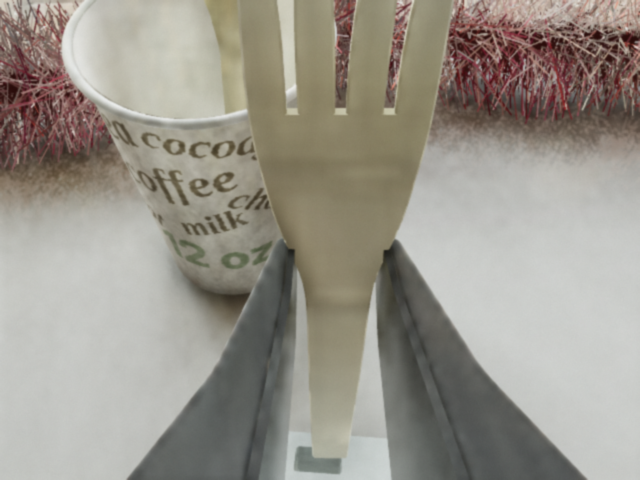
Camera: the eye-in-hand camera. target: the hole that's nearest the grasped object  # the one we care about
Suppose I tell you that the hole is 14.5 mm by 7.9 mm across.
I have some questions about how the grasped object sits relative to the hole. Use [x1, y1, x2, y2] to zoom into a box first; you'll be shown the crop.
[280, 360, 400, 480]
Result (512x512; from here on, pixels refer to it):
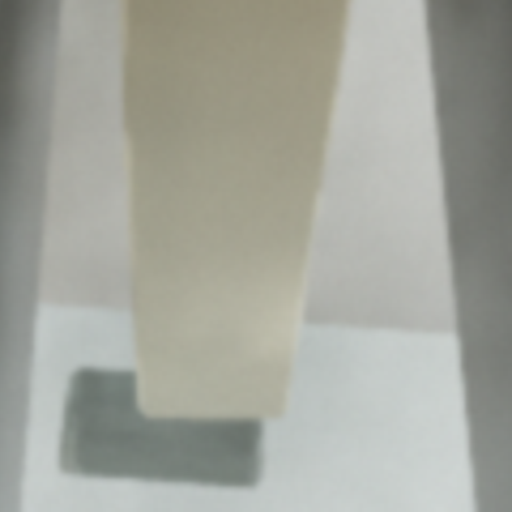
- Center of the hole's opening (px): (163, 425)
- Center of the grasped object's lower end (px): (213, 394)
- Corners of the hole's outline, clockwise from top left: (67, 364), (267, 379), (261, 489), (57, 474)
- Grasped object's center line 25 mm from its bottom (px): (218, 261)
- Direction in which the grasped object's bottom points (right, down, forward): [0.00, 0.58, 0.82]
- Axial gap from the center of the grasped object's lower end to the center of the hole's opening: 20 mm
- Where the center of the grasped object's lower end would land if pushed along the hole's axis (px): (209, 491)
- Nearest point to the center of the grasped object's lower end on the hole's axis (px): (163, 324)
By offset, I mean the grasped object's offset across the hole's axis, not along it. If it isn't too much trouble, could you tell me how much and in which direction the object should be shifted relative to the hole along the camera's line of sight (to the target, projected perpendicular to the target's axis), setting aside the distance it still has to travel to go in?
5 mm away from the camera
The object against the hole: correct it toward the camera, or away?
away
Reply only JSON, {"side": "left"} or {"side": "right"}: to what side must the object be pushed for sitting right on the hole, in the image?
{"side": "left"}
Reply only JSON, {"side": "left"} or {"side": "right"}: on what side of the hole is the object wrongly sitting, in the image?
{"side": "right"}
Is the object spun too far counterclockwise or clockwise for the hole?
Counterclockwise
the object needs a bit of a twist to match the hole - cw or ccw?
cw
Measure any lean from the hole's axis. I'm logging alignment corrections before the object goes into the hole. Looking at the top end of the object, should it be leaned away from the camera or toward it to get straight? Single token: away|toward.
away
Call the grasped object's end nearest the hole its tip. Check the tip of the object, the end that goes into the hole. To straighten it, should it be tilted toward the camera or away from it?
Toward the camera
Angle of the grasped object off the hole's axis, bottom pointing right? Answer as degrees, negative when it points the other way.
0
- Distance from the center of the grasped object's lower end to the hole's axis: 6 mm
